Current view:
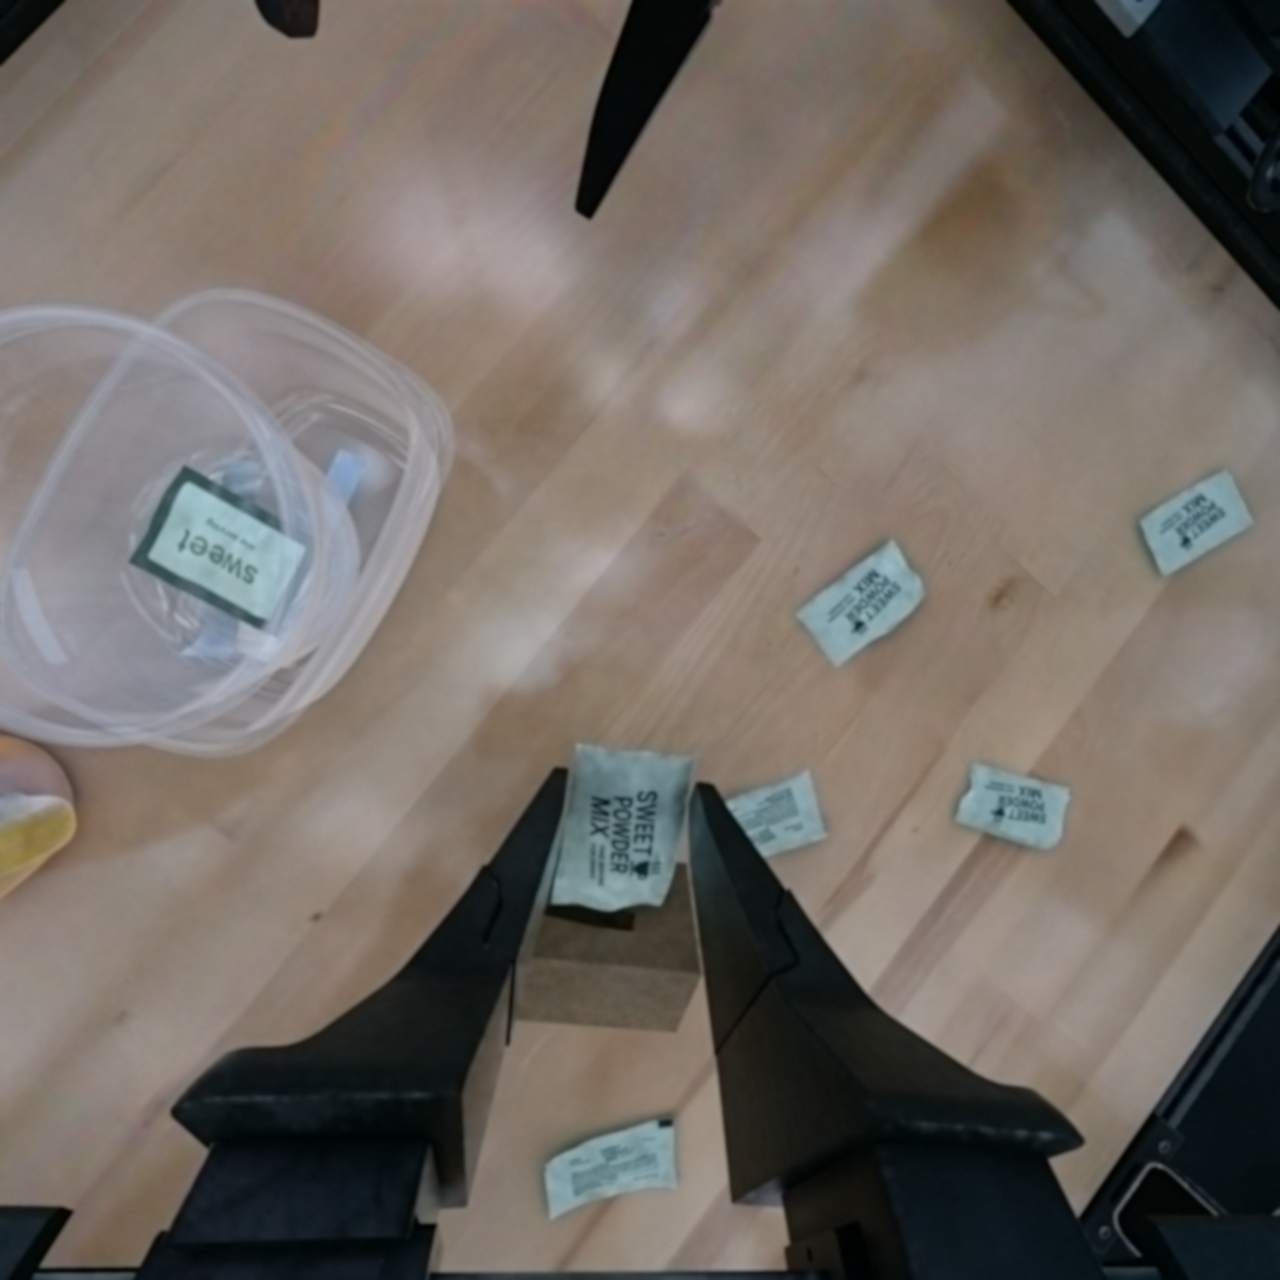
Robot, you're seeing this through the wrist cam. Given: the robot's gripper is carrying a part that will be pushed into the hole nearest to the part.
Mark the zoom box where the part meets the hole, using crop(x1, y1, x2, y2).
crop(400, 700, 700, 1000)
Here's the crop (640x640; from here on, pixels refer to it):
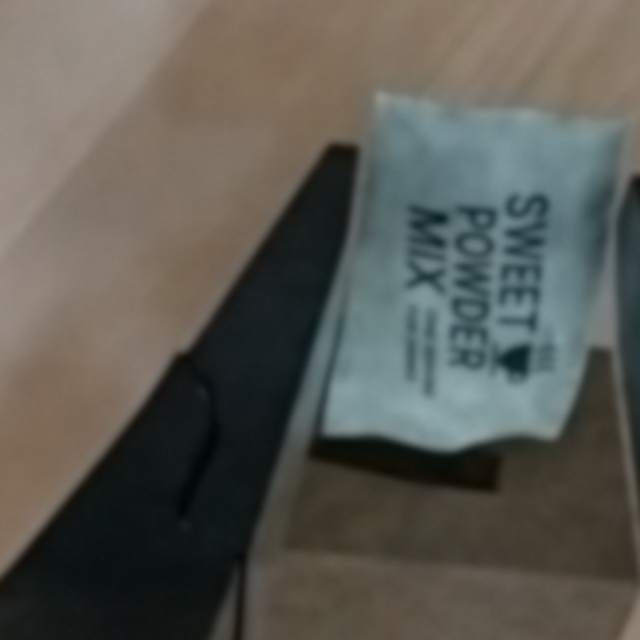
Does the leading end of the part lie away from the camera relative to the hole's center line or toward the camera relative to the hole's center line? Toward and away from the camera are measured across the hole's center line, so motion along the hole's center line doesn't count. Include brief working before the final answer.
Leading end at [440, 439], hole at [391, 459]
Gap along the axis ≈ 10.1 mm
Pushed straight in, it lands at [429, 483]
Its miss has a component of 13.2 px toward the camera
Scale that way ≈ 6.67 px/mm
Offset = 13.2 / 6.67 = 2.0 mm
Final answer: Toward
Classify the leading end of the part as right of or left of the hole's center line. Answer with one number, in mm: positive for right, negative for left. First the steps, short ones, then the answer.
Leading end at [440, 439], hole at [391, 459]
Gap along the axis ≈ 10.1 mm
Pushed straight in, it lands at [429, 483]
Its miss has a component of 42.0 px right
Scale that way ≈ 6.77 px/mm
Offset = 42.0 / 6.77 = 6.2 mm
Final answer: 6.2
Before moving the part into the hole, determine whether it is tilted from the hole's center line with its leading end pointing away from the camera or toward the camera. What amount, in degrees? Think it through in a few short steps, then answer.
Leading end at [440, 439]
50 mm back along its center line: [498, 170]
If it were straight, that would be at [509, 177]
The difference has a component of 4.4 px away from the camera
At about 5.79 px/mm, that's 4.4 / 5.79 = 0.8 mm
Its back end leans asin(0.8 / 50) = 1° that way, so its leading end points toward the camera
Final answer: Toward, 1°
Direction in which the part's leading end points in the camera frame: [-0.17, 0.89, 0.41]
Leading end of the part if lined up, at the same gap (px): [401, 415]
